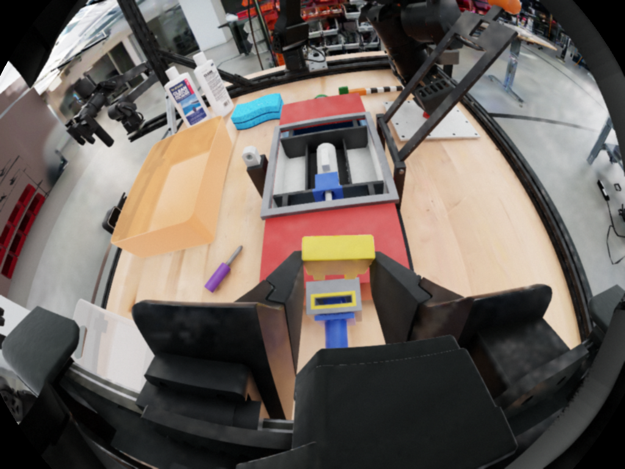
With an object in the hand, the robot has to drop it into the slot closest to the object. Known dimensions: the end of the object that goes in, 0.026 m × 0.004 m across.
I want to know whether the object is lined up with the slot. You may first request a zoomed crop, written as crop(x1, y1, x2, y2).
crop(280, 220, 410, 350)
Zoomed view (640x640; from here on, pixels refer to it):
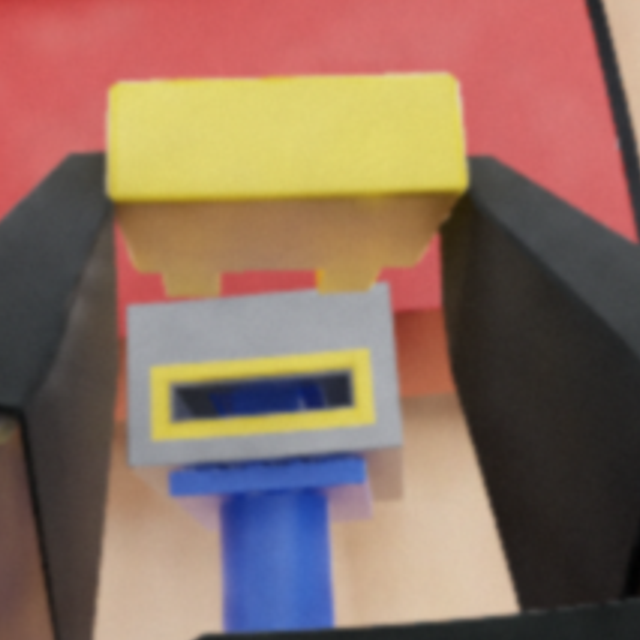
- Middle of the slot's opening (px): [260, 395]
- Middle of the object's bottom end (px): [267, 286]
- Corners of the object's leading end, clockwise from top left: [174, 278], [359, 274], [360, 292], [174, 297]
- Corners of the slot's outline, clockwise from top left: [169, 381], [352, 366], [355, 408], [169, 422]
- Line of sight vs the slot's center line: 16.9°
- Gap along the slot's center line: 30 mm
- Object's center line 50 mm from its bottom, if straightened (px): [205, 99]
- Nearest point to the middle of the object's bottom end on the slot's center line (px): [233, 335]
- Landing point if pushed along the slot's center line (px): [289, 353]

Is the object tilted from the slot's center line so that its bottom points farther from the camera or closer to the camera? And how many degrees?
Farther, 11.2°

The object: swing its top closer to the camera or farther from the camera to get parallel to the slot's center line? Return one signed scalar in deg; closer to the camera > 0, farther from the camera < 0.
-11.2

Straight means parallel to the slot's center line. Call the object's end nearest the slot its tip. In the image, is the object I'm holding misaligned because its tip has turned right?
No

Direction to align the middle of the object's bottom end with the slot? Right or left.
Left

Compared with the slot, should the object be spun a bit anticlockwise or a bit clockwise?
anticlockwise

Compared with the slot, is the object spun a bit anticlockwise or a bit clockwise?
clockwise

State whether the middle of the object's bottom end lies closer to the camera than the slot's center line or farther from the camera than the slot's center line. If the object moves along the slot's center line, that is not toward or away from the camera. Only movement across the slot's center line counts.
Farther

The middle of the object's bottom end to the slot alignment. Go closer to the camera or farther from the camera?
Closer
